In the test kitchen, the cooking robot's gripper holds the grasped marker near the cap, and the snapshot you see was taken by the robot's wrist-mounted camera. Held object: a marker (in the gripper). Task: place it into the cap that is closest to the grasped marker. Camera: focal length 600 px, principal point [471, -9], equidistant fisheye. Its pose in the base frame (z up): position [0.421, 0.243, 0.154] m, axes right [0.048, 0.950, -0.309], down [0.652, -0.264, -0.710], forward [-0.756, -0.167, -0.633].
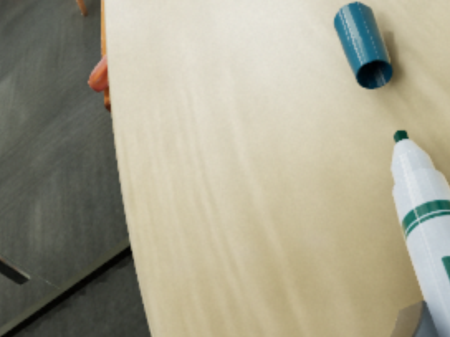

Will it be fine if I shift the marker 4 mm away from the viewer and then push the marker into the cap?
Not yet. Tilt the marker's rear end 3° away from the viewer, pivoting on its leading end. Then make that move, and slide it straight in.
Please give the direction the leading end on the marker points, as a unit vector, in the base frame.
[-0.95, -0.32, -0.06]
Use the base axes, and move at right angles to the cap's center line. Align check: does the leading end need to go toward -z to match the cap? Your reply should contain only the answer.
Yes
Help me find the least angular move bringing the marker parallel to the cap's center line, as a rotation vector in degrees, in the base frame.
[-1, 3, 1]
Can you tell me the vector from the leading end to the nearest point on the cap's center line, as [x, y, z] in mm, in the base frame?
[0.3, -0.8, -4.0]
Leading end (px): [397, 132]
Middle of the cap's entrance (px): [374, 74]
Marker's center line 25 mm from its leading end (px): [419, 190]
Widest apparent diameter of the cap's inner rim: 36 px
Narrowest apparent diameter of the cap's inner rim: 27 px
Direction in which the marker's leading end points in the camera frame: [-0.33, -0.49, 0.81]
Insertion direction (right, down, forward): [-0.36, -0.52, 0.77]
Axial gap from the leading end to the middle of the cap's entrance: 34 mm
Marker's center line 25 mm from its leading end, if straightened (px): [422, 192]
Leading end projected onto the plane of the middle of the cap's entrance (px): [371, 66]
